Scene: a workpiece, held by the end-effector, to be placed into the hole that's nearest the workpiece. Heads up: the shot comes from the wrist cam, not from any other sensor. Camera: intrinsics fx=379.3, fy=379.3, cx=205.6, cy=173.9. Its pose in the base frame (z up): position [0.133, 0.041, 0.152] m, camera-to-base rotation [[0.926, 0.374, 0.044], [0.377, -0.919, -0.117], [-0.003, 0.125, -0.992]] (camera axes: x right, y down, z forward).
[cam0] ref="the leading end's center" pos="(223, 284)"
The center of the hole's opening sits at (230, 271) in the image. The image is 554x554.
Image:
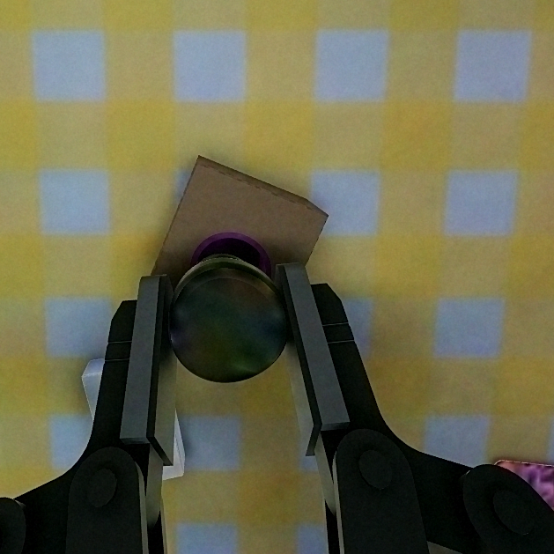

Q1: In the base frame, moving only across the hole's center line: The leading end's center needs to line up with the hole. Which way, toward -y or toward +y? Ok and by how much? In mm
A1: +y, 2.4 mm

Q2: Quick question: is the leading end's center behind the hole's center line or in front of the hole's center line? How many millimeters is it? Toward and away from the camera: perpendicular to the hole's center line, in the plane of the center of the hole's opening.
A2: Behind, 1.1 mm

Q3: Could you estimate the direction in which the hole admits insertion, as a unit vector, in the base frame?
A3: [0.00, 0.00, -1.00]

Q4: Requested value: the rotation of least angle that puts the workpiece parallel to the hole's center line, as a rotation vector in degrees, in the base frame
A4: [3, 3, 0]

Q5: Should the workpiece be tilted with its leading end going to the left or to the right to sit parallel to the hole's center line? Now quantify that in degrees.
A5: Left, 1°

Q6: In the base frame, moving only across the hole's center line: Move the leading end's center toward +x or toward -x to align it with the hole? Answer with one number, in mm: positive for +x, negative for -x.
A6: 1.9

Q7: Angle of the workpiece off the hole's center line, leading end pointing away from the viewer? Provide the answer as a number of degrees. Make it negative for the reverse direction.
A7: 4

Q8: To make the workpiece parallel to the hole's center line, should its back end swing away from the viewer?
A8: Yes

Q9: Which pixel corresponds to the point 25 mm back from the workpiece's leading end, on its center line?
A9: (225, 319)

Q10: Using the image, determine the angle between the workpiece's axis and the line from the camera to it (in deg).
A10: 20°

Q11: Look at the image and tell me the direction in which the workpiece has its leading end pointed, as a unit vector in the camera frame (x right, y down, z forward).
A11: [0.03, -0.06, 1.00]

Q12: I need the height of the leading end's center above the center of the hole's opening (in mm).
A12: 7.7 mm

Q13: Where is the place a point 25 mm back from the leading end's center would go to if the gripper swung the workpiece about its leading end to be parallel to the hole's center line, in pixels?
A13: (228, 326)

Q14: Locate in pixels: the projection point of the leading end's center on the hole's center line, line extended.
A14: (232, 280)

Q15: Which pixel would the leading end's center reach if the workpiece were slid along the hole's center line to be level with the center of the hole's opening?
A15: (222, 275)
